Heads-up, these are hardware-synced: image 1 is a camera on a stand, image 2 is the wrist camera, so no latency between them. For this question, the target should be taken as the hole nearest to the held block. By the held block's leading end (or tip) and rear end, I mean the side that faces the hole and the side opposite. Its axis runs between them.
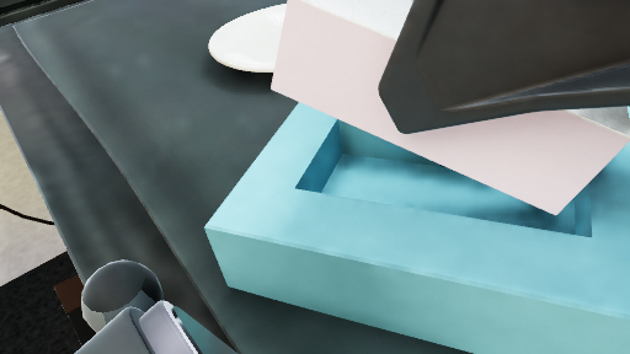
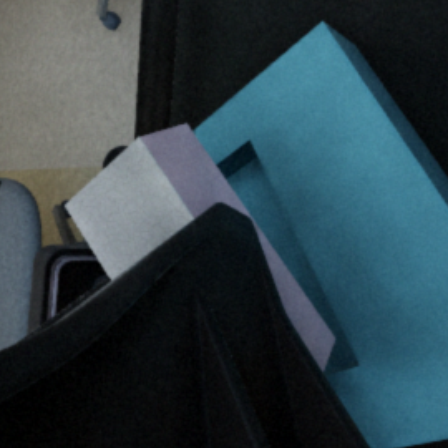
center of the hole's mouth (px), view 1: [439, 165]
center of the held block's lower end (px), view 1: [423, 110]
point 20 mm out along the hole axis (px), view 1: [442, 100]
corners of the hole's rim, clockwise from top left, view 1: [338, 117], [586, 141], [592, 237], [294, 188]
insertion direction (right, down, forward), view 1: [0.13, 0.77, 0.63]
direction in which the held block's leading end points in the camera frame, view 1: [-0.22, 0.66, 0.72]
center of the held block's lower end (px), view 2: [214, 252]
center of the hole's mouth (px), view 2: [252, 263]
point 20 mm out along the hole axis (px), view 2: [212, 267]
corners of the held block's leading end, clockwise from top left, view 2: [116, 183], [187, 122], [336, 338], [239, 373]
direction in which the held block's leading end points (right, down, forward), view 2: [0.52, -0.21, 0.83]
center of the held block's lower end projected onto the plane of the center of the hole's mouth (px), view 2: [246, 250]
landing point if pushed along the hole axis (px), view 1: [422, 163]

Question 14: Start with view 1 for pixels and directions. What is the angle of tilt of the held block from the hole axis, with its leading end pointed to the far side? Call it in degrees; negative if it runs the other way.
3

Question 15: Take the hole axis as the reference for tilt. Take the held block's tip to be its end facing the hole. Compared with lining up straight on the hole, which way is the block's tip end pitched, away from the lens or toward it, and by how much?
Away from the lens, 3°

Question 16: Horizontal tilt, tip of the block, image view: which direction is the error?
Left

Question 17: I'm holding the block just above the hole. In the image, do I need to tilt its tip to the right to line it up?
Yes
